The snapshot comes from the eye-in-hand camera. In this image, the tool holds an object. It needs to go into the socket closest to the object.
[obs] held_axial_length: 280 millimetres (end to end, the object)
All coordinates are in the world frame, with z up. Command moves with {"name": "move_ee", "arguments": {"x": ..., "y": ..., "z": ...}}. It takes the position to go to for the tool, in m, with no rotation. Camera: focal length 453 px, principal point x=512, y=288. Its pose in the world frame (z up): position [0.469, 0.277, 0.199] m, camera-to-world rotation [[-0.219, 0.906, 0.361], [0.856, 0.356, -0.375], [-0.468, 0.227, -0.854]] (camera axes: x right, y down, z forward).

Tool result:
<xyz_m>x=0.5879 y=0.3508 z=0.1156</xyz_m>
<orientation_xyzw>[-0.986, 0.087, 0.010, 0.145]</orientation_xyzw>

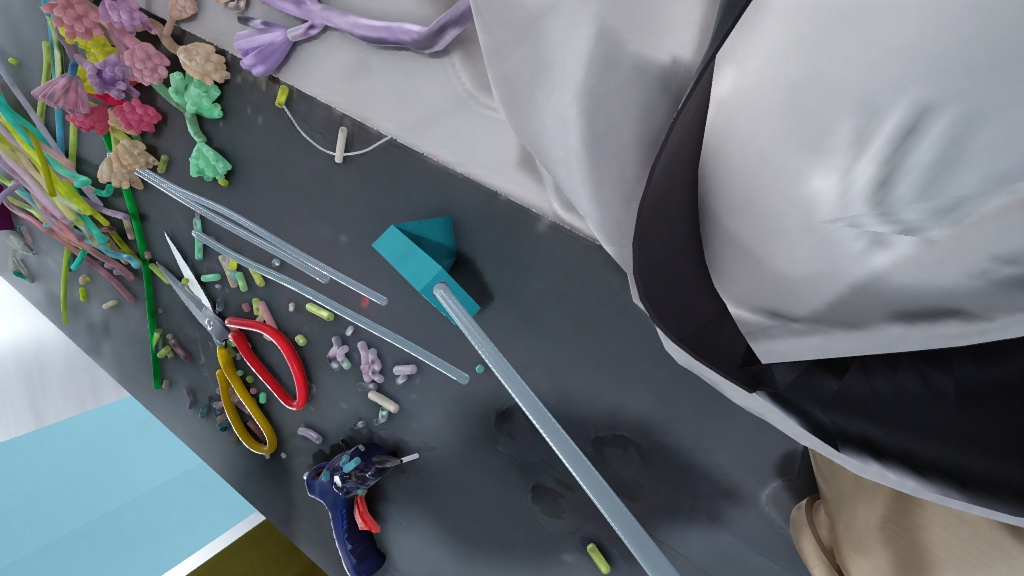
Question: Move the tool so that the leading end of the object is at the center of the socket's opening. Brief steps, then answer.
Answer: Now at x=0.5879 y=0.3508 z=0.1156
Move by x=0.0022 y=0.0002 z=-0.0026
x: 0.5879 + 0.0022 = 0.5901
y: 0.3508 + 0.0002 = 0.3510
z: 0.1156 - 0.0026 = 0.1130
Answer: {"name": "move_ee", "arguments": {"x": 0.5901, "y": 0.3510, "z": 0.1130}}
